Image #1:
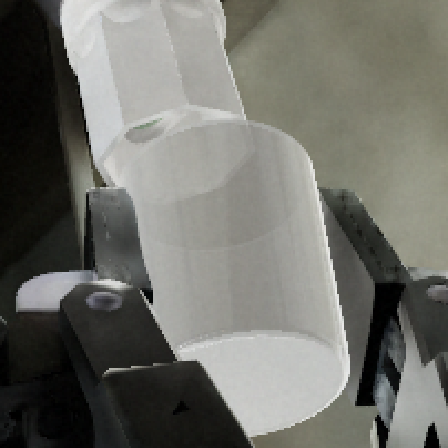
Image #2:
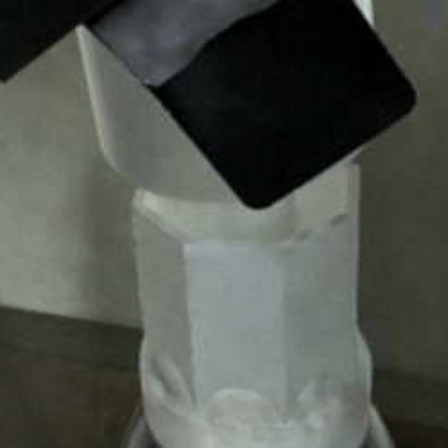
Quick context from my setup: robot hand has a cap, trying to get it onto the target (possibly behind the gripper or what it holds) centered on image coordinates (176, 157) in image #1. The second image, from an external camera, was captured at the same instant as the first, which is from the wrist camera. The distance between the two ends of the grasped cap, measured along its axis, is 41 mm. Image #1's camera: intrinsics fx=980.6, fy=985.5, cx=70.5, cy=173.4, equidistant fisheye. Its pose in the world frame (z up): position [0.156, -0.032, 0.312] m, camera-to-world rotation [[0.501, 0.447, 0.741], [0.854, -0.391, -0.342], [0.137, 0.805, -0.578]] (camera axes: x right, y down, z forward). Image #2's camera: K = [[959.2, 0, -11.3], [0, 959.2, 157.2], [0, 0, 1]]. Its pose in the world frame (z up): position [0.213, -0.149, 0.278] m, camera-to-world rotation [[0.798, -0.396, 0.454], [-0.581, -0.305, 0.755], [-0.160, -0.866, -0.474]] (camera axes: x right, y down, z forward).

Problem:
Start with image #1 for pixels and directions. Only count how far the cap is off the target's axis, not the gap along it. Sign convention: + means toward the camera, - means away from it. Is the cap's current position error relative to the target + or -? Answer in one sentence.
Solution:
The error is -.

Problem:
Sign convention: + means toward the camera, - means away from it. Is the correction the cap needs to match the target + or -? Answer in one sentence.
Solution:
The correction is +.

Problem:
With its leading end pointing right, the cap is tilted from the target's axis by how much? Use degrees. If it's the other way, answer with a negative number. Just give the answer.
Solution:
5

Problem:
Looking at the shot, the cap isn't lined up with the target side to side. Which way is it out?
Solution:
Right

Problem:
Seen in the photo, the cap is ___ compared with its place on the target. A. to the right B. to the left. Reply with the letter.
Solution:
A

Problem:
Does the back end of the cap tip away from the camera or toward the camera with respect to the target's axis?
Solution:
toward

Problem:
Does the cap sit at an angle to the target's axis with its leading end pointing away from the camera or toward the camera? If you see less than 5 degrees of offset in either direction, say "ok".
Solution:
away

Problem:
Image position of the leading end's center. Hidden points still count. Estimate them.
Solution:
(215, 190)

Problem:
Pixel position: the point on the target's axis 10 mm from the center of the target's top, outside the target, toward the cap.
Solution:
(187, 202)

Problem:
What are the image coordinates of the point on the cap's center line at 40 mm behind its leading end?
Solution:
(244, 386)

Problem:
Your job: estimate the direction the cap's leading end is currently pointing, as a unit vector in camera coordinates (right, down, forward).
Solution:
[-0.02, -0.74, 0.67]

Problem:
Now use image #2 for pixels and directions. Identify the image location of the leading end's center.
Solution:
(233, 114)

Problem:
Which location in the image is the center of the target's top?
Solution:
(245, 186)

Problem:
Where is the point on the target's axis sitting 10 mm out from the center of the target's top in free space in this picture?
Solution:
(242, 118)

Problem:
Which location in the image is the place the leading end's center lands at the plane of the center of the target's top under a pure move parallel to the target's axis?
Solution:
(235, 165)

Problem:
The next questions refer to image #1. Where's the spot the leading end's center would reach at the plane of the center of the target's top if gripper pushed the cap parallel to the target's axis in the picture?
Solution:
(206, 156)

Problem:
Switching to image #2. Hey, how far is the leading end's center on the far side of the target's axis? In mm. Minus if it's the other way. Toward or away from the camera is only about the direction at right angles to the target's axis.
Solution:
6

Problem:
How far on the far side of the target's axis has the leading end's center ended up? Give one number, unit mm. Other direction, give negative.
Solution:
6
